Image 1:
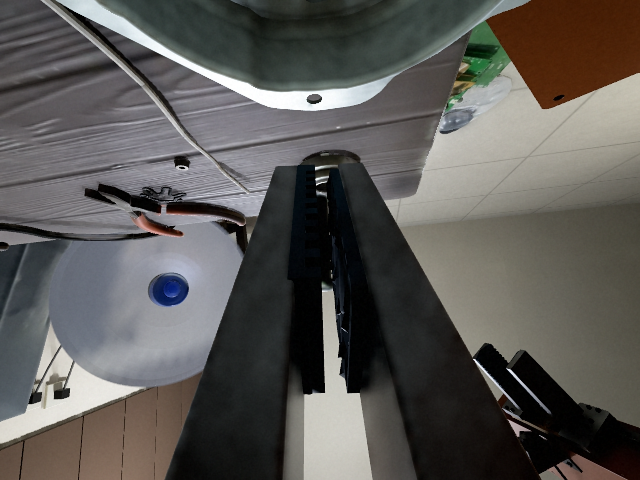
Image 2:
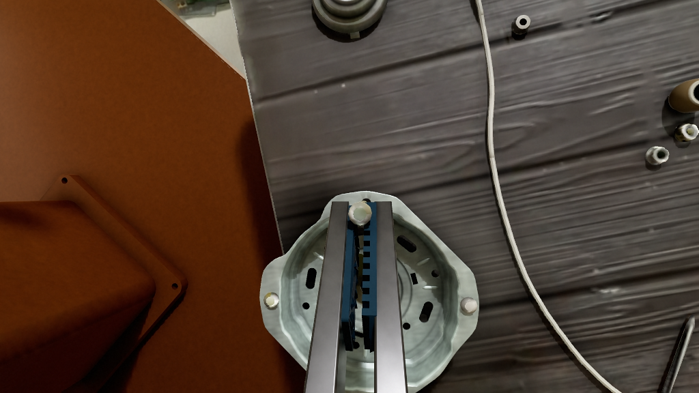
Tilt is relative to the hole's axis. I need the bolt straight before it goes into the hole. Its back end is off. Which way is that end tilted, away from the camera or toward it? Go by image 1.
Toward the camera.
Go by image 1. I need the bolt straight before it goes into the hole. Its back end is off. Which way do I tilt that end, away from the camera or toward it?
Away from the camera.
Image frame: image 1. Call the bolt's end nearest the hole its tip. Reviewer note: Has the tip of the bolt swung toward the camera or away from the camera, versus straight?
The tip has swung 3° away from the camera.
